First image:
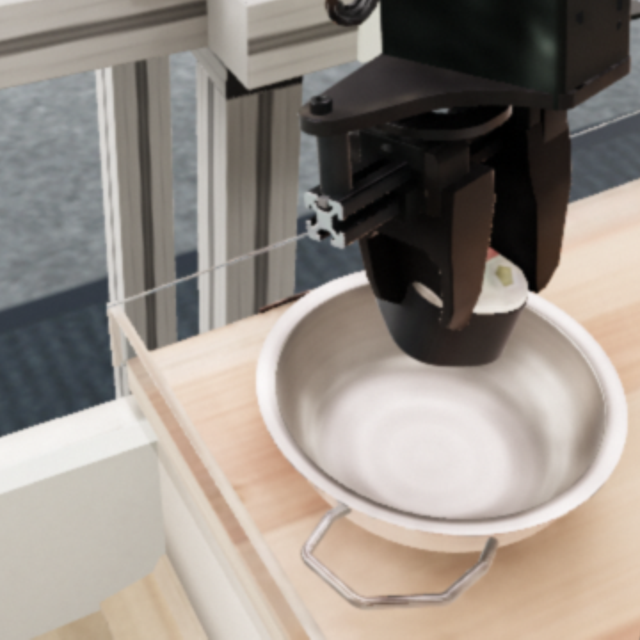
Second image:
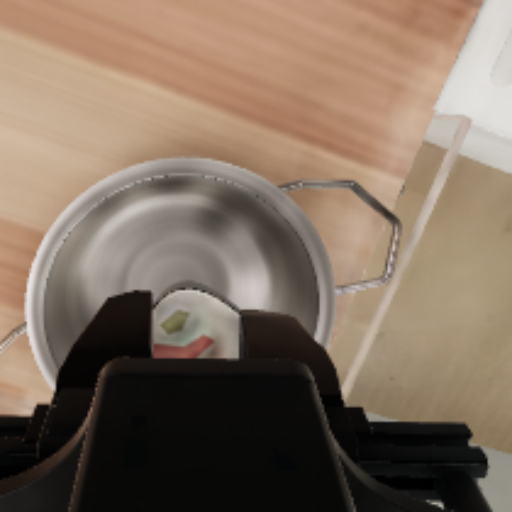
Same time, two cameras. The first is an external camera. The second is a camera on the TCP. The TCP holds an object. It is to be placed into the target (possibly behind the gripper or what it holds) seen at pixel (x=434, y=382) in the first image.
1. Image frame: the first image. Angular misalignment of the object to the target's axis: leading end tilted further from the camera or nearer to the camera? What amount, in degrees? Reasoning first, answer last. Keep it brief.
If it were straight, the object would be seen about 48° from end-on
It's seen about 46° from end-on
Its rear end leans 48 - 46 = 2° nearer to the camera, so its leading end points further from the camera
=> 2° further
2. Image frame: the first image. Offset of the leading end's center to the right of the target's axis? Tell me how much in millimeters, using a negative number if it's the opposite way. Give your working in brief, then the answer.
Leading end at (438, 318), target at (434, 382)
Gap along the axis ≈ 23.0 mm
Pushed straight in, it lands at (432, 383)
Its miss has a component of 1.8 px to the left
Scale that way ≈ 3.9 px/mm
Offset = 1.8 / 3.9 = 0.5 mm
=> -0.5
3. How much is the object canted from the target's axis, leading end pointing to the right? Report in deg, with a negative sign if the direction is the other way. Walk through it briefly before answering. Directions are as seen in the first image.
Leading end at (438, 318)
10 mm back along its center line: (449, 292)
If it were straight, that would be at (440, 289)
The difference has a component of 8.4 px to the right
At about 4.13 px/mm, that's 8.4 / 4.13 = 2.0 mm
Its rear end leans asin(2.0 / 10) = 12° that way, so its leading end points to the left
=> -12
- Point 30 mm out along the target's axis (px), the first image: (442, 297)
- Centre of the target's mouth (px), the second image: (182, 316)
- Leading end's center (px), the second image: (190, 345)
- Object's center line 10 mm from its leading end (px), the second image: (190, 353)
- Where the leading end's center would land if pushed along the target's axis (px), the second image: (184, 317)
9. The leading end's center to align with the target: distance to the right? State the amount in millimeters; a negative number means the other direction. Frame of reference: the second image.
-0.4
